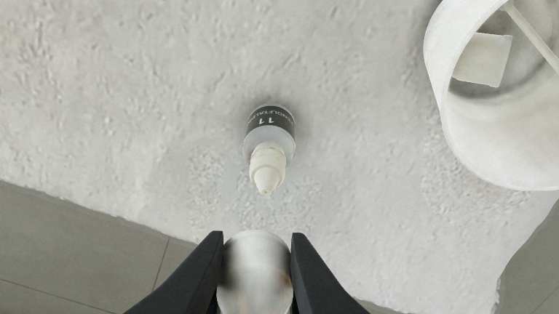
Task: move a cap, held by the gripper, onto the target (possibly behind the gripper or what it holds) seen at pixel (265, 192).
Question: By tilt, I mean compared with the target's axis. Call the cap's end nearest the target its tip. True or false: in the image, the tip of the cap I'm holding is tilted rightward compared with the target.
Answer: False
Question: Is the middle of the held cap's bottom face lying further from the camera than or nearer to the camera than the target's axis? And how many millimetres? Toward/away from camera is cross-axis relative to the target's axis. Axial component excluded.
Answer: 2 mm nearer
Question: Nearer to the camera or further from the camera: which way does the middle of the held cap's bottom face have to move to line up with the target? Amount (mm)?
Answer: 2 mm further
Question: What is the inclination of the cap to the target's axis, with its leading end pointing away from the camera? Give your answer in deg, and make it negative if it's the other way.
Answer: 7
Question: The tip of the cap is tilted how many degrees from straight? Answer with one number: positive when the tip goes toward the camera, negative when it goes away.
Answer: -7°
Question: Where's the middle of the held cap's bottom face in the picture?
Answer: [255, 258]
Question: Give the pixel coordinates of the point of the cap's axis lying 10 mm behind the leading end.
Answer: [255, 283]
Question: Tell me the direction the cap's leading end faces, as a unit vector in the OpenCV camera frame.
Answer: [-0.05, -0.40, 0.91]
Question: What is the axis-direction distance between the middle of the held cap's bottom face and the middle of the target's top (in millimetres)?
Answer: 36
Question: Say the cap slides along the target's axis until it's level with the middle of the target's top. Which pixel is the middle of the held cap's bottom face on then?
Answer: [265, 186]
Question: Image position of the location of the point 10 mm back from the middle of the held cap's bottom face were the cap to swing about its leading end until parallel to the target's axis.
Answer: [251, 286]
